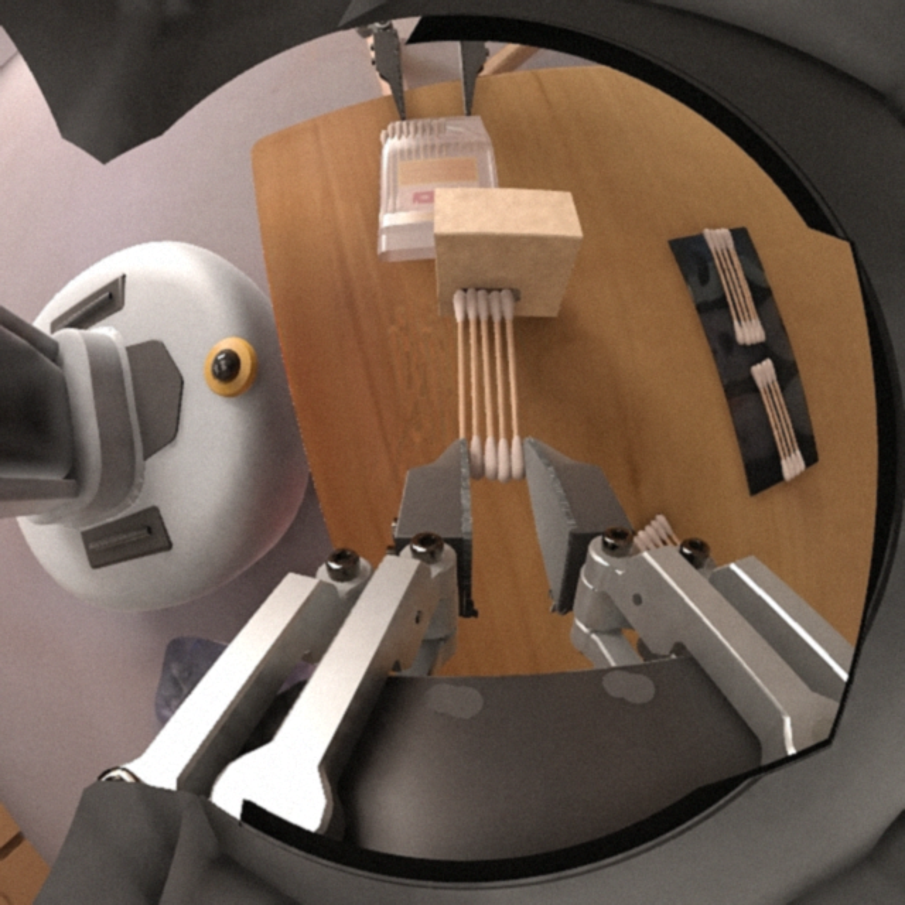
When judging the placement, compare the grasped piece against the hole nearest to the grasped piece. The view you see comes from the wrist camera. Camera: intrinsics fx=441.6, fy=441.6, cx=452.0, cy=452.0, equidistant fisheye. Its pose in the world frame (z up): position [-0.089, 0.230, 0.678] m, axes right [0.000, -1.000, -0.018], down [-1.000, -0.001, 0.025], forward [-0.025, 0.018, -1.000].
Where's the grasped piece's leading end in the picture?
(483, 290)
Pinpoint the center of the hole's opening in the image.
(489, 296)
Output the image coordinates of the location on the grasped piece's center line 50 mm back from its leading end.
(489, 419)
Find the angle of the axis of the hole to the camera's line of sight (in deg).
51.7°
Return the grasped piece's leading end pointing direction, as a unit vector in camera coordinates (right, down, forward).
[-0.01, -0.96, 0.30]
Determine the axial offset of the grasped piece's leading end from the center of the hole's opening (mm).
1.0 mm
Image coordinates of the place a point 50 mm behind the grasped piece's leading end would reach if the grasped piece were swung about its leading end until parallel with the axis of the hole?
(491, 418)
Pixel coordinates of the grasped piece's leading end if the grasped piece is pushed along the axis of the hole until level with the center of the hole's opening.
(483, 287)
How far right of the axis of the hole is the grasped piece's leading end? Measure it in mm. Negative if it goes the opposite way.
-1.9
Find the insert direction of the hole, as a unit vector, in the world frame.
[0.94, 0.02, -0.34]
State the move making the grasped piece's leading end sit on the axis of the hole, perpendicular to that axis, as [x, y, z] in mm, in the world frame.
[-1.6, -2.3, -4.6]
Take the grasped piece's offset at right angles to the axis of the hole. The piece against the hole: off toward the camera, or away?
toward the camera
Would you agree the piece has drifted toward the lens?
Yes
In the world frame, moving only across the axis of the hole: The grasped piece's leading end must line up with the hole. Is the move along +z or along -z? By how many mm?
-z, 4.6 mm
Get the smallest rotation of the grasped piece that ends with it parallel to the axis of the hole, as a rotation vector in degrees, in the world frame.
[0, 1, 0]
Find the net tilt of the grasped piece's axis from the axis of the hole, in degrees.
1.1°
